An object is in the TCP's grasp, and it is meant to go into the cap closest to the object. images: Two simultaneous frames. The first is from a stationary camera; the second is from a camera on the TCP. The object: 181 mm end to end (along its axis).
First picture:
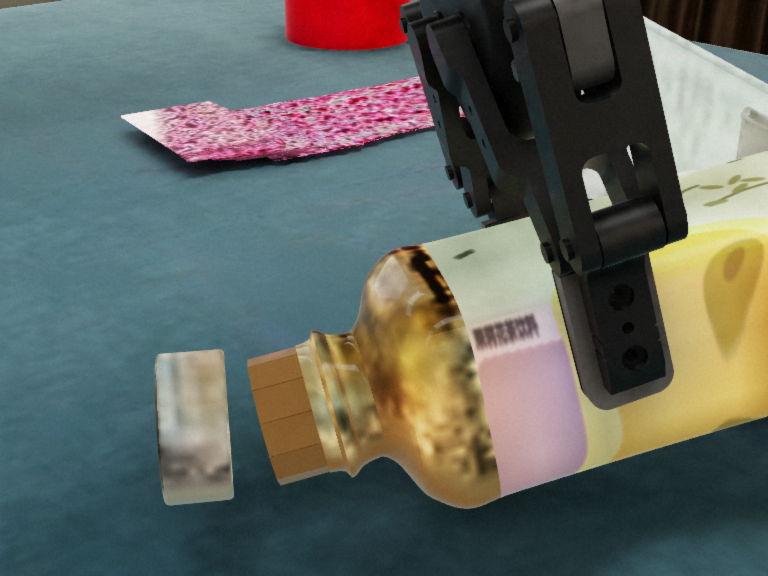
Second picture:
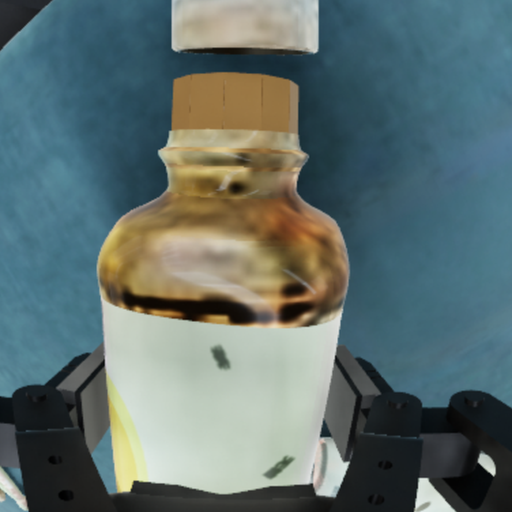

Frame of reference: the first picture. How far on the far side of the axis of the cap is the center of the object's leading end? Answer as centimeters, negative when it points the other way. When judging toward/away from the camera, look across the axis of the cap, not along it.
-0.3
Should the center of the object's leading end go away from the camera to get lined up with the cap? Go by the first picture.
Yes
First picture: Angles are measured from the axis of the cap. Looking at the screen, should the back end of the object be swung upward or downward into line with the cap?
downward
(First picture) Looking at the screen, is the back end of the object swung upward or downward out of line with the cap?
upward
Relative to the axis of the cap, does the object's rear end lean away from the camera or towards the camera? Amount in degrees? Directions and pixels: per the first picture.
Towards, 5.1°
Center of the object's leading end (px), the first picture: [263, 422]
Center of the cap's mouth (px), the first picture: [228, 423]
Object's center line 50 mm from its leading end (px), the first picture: [440, 372]
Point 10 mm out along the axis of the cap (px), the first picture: [265, 420]
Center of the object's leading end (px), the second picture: [235, 84]
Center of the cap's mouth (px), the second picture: [244, 51]
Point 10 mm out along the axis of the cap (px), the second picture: [244, 87]
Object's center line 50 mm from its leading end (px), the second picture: [229, 263]
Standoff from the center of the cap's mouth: 0.9 cm
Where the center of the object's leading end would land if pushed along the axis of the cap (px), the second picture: [235, 51]
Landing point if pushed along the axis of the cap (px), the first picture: [229, 425]
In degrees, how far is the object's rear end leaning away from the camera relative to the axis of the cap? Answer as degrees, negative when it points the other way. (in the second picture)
-12.0
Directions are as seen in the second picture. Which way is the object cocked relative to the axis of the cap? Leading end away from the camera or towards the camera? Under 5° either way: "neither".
Away
